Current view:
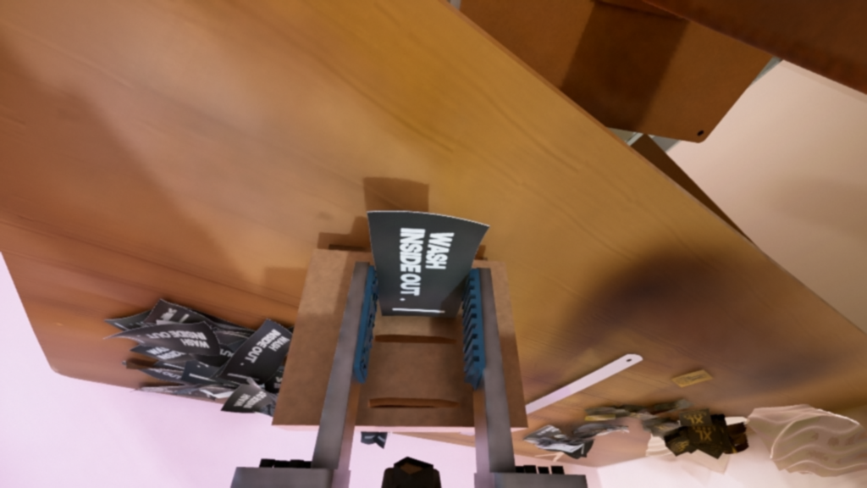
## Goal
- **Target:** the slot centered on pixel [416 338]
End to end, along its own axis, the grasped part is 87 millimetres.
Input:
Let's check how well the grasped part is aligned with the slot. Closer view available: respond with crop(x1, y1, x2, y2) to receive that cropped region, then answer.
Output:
crop(330, 190, 550, 410)
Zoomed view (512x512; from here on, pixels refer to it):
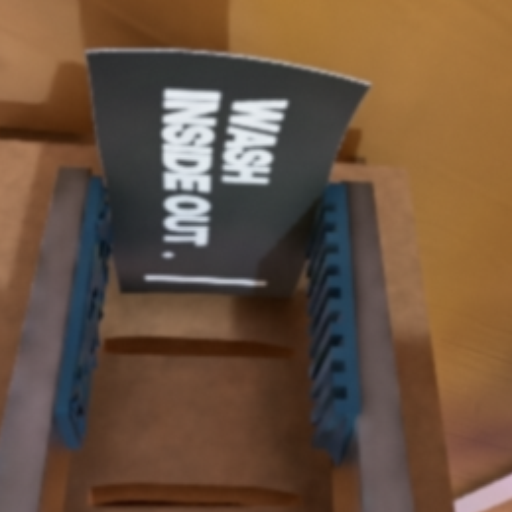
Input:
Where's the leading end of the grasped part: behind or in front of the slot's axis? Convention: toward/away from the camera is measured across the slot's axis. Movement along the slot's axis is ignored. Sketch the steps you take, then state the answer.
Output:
Leading end at (206,294), slot at (201,346)
Gap along the axis ≈ 1.9 mm
Pushed straight in, it lands at (205,297)
Its miss has a component of 48.4 px away from the viewer
Scale that way ≈ 4.24 px/mm
Offset = 48.4 / 4.24 = 11.4 mm
Answer: behind
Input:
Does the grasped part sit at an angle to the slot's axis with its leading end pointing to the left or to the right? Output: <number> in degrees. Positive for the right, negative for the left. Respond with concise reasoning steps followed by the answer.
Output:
Leading end at (206,294)
50 mm back along its center line: (216,189)
If it were straight, that would be at (233,192)
The difference has a component of 18.0 px to the left
At about 5.62 px/mm, that's 18.0 / 5.62 = 3.2 mm
Its back end leans asin(3.2 / 50) = 4° that way, so its leading end points to the right
Answer: 4
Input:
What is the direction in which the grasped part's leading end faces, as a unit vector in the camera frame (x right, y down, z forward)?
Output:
[-0.07, 0.56, 0.83]
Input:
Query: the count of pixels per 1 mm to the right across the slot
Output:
4.4
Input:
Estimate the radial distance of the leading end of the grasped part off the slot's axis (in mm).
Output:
11.6 mm
